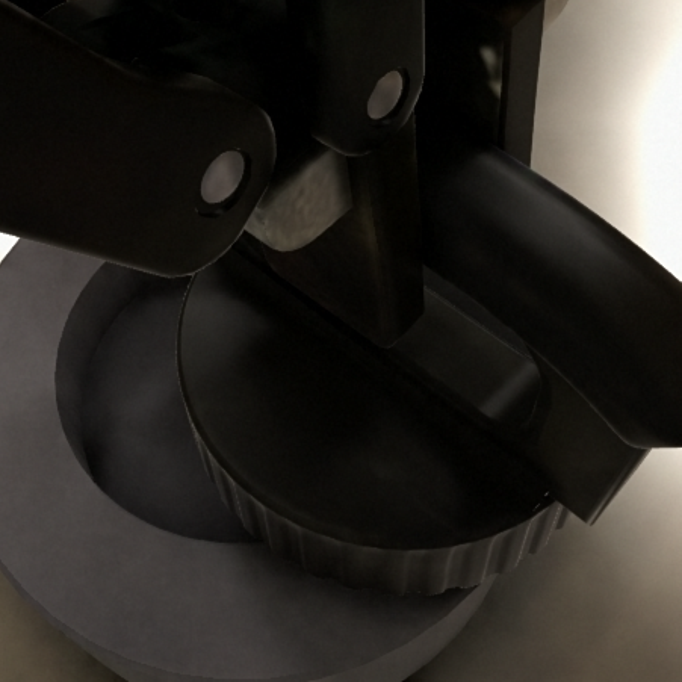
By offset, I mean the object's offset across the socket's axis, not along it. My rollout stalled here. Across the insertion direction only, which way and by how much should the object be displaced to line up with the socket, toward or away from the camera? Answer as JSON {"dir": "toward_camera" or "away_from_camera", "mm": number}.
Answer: {"dir": "away_from_camera", "mm": 11}
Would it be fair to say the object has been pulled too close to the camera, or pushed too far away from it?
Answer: pulled
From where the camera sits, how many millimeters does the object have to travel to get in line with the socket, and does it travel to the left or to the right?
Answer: 26 mm, to the left
